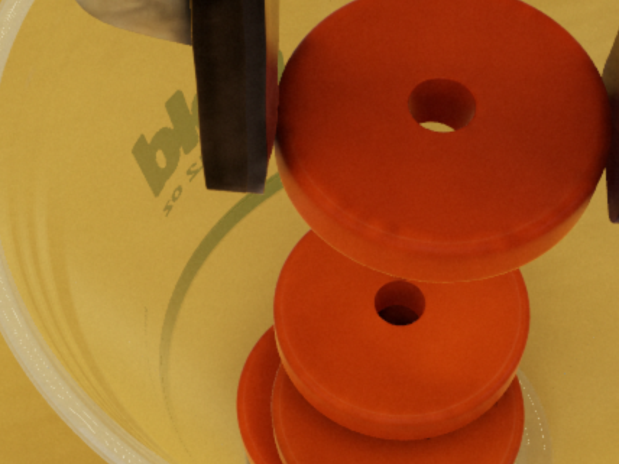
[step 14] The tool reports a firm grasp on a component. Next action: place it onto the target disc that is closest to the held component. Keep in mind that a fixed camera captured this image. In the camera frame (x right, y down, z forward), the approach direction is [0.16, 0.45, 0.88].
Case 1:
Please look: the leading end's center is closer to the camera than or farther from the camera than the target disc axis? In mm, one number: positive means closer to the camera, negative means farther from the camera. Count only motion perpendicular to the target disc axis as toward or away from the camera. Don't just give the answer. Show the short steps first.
Leading end at (432, 148), target disc at (399, 302)
Gap along the axis ≈ 42.0 mm
Pushed straight on, it lands at (414, 294)
Its miss has a component of 9.2 px farther from the camera
Scale that way ≈ 6.04 px/mm
Offset = 9.2 / 6.04 = 1.5 mm
=> -1.5

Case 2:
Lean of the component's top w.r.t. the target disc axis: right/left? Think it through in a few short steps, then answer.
Leading end at (432, 148)
10 mm back along its center line: (443, 100)
If it were straight, that would be at (437, 102)
The difference has a component of 4.7 px right
At about 9.06 px/mm, that's 4.7 / 9.06 = 0.5 mm
Its top leans asin(0.5 / 10) = 3° that way, so its leading end points left
=> Right
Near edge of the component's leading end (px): (417, 286)
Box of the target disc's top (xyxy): [274, 194, 528, 421]
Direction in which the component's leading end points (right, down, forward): [0.10, 0.47, 0.87]
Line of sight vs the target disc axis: 25 deg
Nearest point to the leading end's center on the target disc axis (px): (414, 157)
